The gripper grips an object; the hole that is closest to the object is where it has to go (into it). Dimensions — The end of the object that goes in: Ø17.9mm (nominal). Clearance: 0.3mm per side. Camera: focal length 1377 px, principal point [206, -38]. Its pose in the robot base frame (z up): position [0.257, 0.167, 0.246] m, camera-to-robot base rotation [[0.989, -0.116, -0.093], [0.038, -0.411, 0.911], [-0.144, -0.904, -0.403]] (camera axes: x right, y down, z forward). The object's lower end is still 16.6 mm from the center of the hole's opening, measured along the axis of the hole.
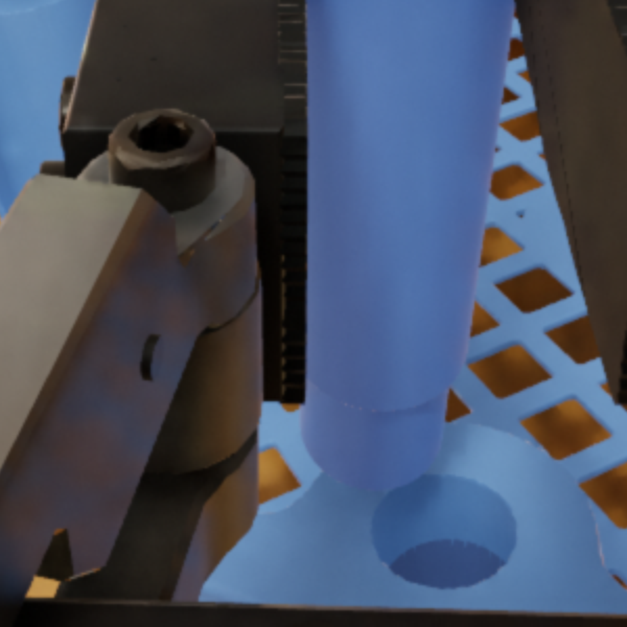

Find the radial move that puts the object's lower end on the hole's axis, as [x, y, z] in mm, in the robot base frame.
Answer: [7.8, -1.1, 0.0]

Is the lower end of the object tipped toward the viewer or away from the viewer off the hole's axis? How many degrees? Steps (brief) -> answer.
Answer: If it were straight, the object would be seen about 47° from end-on
It's seen about 33° from end-on
Its top leans 47 - 33 = 14° toward the viewer, so its lower end points away from the viewer
Final answer: Away, 14°

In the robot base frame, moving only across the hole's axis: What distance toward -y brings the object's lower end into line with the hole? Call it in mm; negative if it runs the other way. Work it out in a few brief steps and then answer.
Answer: Move to the right ≈ 7.8 mm, along [1.00, -0.01, 0.00]
Move away from the viewer ≈ -1.1 mm, along [0.01, 1.00, 0.00]
y: 7.8 × -0.01 + -1.1 × 1.0 = -1.2 mm
Final answer: 1.2

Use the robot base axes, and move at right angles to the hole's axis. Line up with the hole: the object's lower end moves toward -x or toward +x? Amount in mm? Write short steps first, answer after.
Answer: Move to the right ≈ 7.8 mm, along [1.00, -0.01, 0.00]
Move away from the viewer ≈ -1.1 mm, along [0.01, 1.00, 0.00]
x: 7.8 × 1.0 + -1.1 × 0.01 = 7.8 mm
Final answer: +x, 7.8 mm

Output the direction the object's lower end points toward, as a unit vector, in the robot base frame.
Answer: [-0.11, 0.25, -0.96]

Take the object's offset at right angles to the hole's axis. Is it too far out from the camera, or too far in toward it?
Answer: Too far out from the camera, 1.1 mm.

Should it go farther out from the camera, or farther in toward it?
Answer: Farther in toward the camera, 1.1 mm.

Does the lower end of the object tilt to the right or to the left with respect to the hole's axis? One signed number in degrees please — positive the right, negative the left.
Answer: -7

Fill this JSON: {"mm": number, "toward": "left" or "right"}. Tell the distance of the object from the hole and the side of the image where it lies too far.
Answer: {"mm": 7.8, "toward": "left"}

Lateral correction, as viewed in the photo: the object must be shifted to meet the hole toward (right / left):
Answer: Right
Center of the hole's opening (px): [443, 528]
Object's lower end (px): [370, 429]
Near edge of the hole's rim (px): [451, 588]
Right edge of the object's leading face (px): [441, 428]
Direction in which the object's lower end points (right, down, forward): [0.04, 0.78, 0.63]
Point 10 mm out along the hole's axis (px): [437, 470]
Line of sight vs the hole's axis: 43°
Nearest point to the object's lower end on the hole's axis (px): [433, 430]
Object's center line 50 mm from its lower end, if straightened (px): [327, 87]
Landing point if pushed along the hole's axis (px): [382, 526]
